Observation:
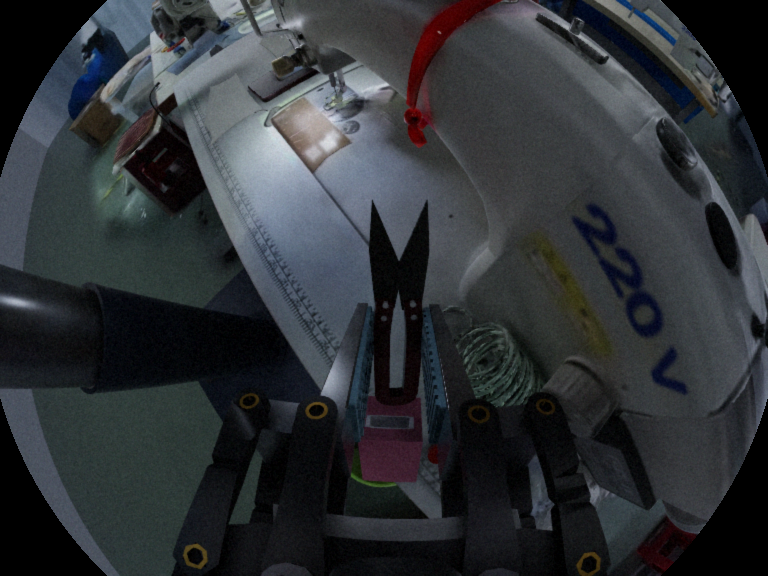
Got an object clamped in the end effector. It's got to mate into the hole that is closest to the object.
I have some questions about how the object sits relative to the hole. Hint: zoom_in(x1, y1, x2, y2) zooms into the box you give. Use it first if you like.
zoom_in(250, 210, 500, 460)
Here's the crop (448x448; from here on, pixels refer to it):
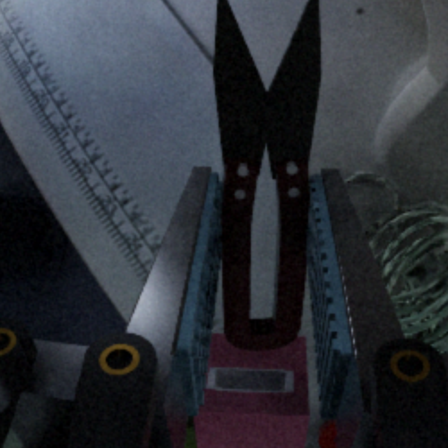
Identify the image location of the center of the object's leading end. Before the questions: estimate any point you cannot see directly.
[260, 342]
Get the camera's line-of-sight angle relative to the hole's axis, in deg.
40.4
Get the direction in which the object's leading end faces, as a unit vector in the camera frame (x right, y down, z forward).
[0.00, 0.91, 0.42]
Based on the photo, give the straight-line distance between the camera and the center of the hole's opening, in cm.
18.1 cm
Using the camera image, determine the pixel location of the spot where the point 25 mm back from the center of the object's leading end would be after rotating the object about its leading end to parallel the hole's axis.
[262, 284]
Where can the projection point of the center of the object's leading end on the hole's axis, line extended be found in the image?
[250, 342]
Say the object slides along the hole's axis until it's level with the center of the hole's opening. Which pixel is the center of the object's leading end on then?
[259, 380]
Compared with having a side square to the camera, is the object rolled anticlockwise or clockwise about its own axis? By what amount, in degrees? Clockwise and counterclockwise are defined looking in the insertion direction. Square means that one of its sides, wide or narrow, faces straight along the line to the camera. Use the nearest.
6.3° anticlockwise
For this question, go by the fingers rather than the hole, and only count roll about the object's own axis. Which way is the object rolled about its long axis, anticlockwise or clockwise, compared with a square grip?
anticlockwise
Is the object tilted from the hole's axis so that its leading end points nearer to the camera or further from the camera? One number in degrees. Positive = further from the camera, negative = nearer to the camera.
3.3
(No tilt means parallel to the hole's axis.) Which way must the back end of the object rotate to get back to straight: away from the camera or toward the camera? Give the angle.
Away from the camera, 3.3°
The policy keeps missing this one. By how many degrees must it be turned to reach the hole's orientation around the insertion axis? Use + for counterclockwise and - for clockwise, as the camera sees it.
-6.9°
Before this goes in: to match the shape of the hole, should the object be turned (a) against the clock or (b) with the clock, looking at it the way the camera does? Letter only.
b
